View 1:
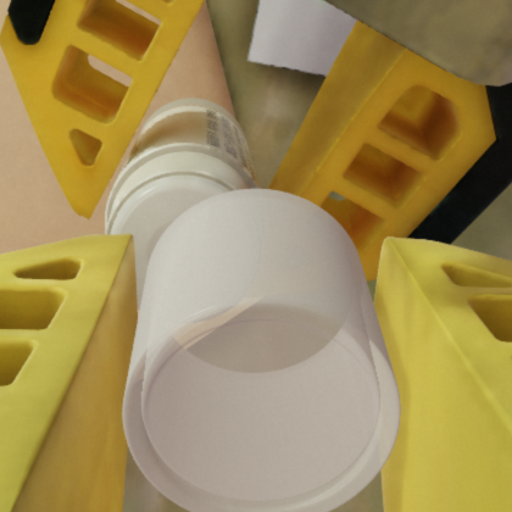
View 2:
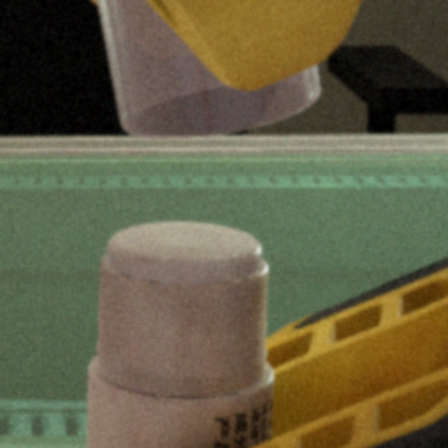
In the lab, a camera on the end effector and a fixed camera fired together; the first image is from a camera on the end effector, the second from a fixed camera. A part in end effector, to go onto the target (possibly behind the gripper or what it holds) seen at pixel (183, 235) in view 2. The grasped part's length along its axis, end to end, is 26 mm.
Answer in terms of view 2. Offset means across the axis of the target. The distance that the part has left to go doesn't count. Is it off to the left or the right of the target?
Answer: right

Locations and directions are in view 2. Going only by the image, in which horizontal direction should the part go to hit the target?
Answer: Leftward

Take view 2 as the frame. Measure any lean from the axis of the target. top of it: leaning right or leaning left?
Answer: left

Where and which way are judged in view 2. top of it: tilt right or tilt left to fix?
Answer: right

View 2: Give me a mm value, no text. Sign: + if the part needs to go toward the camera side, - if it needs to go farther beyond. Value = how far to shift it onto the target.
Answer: -8.3

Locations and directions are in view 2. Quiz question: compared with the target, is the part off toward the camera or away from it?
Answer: Toward it

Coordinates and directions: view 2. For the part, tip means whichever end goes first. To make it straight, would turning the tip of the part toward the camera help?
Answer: Yes

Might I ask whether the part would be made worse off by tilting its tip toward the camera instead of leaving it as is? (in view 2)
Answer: No
